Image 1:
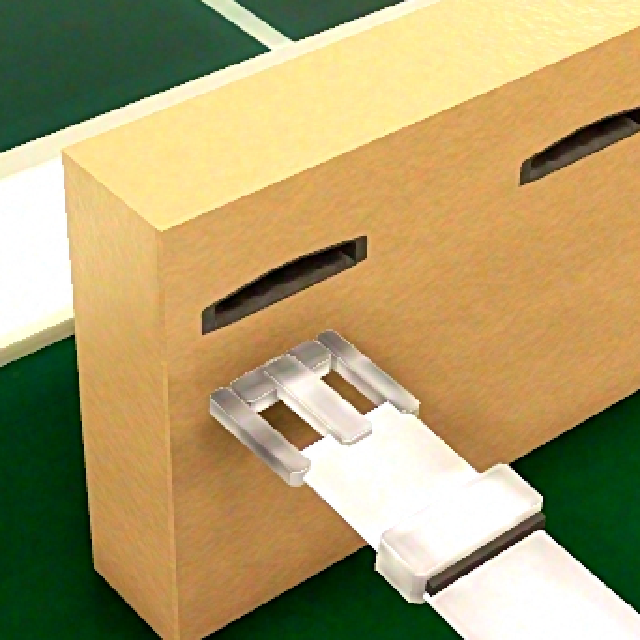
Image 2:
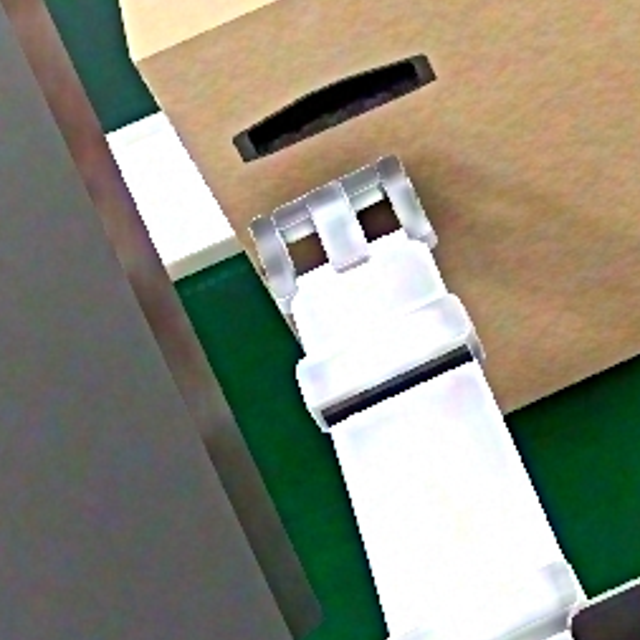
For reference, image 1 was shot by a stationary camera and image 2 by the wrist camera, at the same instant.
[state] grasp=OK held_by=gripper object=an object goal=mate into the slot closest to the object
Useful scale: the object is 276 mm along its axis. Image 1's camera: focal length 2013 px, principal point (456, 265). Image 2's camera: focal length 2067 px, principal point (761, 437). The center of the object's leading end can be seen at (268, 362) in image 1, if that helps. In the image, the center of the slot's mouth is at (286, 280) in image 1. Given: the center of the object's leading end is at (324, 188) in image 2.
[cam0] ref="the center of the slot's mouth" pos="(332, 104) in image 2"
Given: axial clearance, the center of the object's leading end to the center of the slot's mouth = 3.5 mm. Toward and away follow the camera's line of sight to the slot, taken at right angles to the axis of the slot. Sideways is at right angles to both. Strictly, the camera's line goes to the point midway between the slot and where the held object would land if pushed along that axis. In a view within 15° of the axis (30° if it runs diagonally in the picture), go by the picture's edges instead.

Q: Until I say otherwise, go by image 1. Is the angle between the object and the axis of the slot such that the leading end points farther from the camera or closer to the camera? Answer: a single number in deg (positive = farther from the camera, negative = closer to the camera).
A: -3
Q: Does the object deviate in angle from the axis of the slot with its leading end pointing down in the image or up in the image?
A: Up
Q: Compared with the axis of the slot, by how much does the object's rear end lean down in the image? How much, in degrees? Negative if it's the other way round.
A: 2
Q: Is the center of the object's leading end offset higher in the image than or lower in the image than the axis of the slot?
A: Lower
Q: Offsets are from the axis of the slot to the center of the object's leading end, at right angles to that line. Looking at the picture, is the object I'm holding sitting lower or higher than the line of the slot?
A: lower
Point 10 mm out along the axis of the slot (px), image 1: (335, 320)
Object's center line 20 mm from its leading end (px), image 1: (367, 455)
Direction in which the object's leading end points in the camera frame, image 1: [-0.65, -0.54, 0.54]
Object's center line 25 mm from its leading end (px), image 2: (364, 308)
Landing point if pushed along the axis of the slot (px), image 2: (320, 174)
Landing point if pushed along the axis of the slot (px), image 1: (251, 348)
